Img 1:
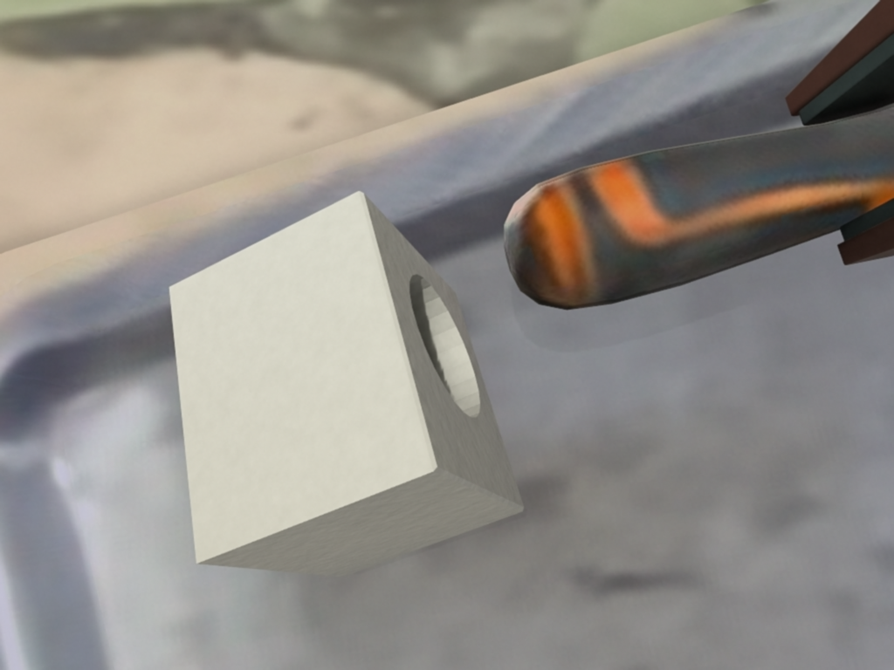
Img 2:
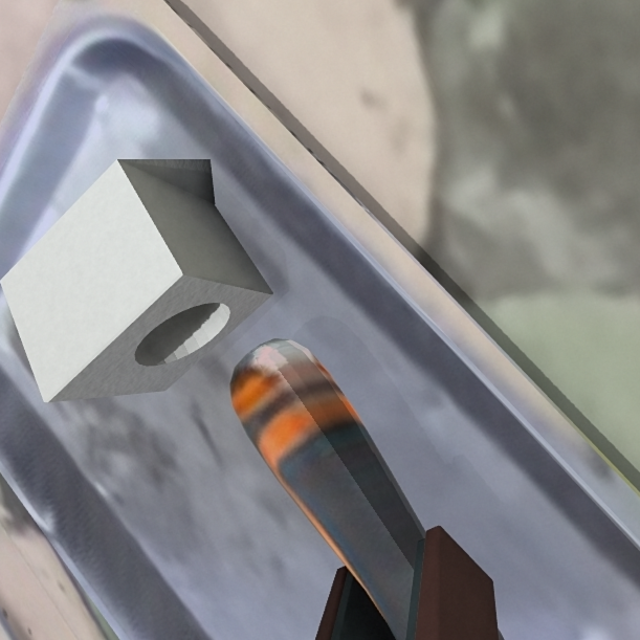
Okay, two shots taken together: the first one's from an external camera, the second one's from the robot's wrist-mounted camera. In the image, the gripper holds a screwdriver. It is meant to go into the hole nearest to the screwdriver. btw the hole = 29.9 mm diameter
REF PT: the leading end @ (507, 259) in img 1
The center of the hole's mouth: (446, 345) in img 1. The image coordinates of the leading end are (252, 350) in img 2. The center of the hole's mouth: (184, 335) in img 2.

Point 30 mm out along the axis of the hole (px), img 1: (591, 282)
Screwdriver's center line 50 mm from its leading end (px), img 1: (750, 196)
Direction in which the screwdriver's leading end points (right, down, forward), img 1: [-0.97, 0.24, 0.04]
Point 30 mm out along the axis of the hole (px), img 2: (232, 423)
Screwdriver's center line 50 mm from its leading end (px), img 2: (357, 504)
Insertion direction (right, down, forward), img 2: [-0.55, -0.72, 0.42]
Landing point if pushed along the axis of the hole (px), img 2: (225, 305)
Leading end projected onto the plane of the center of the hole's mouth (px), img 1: (435, 291)
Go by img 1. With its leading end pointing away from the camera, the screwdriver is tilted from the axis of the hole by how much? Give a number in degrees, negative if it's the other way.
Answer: -11
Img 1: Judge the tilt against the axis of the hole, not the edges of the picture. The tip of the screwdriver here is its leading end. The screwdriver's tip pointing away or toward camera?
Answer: toward
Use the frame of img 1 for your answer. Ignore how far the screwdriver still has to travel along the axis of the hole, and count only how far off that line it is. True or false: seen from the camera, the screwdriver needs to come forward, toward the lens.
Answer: True
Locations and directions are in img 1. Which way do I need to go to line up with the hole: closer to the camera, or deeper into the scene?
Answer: Closer to the camera.
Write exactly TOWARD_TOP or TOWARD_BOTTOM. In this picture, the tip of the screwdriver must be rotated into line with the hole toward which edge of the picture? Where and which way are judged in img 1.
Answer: TOWARD_BOTTOM
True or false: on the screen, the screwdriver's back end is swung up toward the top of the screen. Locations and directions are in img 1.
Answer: False
